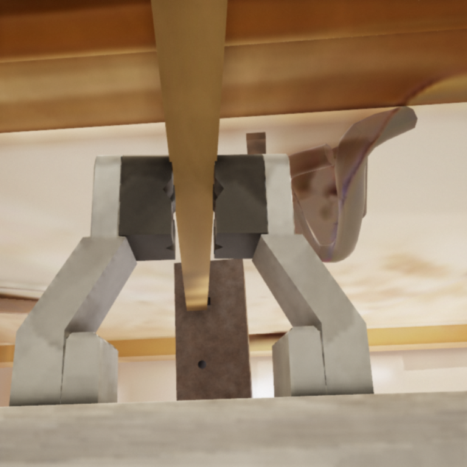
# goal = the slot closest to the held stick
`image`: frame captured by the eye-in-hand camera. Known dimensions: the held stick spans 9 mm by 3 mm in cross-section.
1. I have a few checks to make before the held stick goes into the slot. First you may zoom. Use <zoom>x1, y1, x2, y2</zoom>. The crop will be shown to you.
<zoom>150, 260, 250, 360</zoom>
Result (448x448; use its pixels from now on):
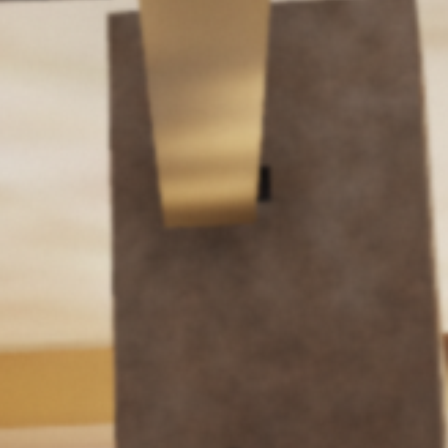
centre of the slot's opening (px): (223, 186)
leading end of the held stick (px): (209, 210)
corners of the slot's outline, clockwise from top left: (176, 171), (269, 165), (271, 200), (177, 207)
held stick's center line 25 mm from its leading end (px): (208, 154)
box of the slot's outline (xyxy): [176, 165, 271, 207]
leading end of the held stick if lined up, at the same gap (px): (214, 167)
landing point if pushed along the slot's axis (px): (218, 228)
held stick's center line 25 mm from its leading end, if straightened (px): (177, 151)

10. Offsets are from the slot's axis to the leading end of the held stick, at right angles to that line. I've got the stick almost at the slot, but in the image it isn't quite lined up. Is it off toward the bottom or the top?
bottom

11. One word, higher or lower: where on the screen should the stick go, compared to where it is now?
higher

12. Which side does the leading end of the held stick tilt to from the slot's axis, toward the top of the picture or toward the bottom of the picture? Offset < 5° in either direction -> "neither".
neither

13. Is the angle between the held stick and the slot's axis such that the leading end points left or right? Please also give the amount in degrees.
left, 6°

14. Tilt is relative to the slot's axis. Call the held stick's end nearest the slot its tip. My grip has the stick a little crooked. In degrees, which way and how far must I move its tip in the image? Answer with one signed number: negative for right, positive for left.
-6°
